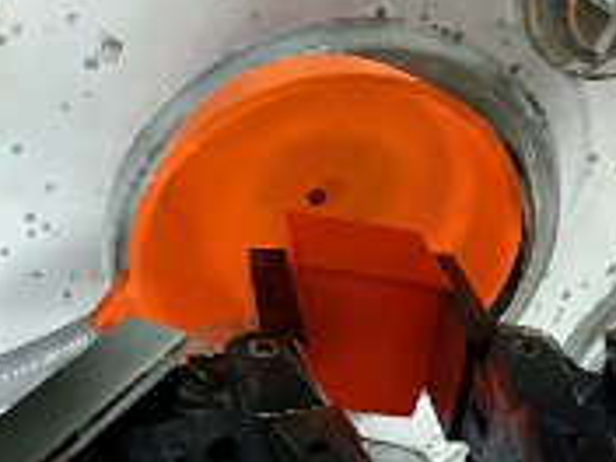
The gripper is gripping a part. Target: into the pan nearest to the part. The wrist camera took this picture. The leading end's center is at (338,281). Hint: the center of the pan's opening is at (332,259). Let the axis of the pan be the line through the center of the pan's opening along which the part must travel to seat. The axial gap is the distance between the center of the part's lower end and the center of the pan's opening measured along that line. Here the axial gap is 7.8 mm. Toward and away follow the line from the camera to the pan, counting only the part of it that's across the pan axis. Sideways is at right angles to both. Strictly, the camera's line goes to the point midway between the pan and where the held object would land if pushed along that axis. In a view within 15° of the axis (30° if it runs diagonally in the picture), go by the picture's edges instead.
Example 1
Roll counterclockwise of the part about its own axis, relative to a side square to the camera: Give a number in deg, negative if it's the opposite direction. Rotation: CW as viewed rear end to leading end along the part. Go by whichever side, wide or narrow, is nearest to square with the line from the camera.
-30
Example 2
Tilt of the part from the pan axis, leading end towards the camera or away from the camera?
away
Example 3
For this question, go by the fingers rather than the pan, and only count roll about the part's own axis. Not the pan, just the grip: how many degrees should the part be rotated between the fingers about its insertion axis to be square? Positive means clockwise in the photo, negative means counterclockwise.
-8°
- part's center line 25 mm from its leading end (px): (357,338)
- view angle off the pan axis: 39°
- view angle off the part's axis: 27°
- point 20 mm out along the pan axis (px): (352,317)
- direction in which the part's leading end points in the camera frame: [0.02, -0.39, 0.92]
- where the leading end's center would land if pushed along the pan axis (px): (331,259)
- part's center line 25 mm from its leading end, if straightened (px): (365,360)
